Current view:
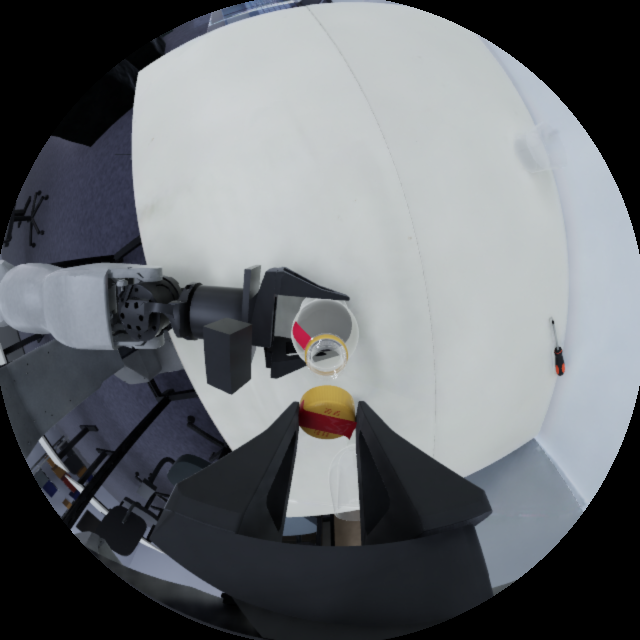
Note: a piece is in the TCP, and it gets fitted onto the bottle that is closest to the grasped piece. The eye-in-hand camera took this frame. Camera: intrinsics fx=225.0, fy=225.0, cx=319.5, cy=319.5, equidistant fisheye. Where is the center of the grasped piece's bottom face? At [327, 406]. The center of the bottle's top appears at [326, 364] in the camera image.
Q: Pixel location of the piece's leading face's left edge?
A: [299, 406]
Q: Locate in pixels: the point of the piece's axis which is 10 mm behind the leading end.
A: [326, 419]
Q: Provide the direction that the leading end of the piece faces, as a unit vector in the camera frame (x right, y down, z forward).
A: [0.04, -0.37, 0.93]
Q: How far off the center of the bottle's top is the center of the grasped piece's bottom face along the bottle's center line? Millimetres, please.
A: 33.3 mm
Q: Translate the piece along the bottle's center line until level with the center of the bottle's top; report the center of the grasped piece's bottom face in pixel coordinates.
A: [326, 375]
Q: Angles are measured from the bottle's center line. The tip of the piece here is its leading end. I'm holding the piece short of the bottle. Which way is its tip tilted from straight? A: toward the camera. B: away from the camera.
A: A
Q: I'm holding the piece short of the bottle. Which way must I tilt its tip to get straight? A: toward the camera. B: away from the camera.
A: B
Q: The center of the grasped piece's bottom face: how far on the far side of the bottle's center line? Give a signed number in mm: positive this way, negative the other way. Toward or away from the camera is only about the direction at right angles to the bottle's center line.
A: 8.4
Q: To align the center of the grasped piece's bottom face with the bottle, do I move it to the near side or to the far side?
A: near side
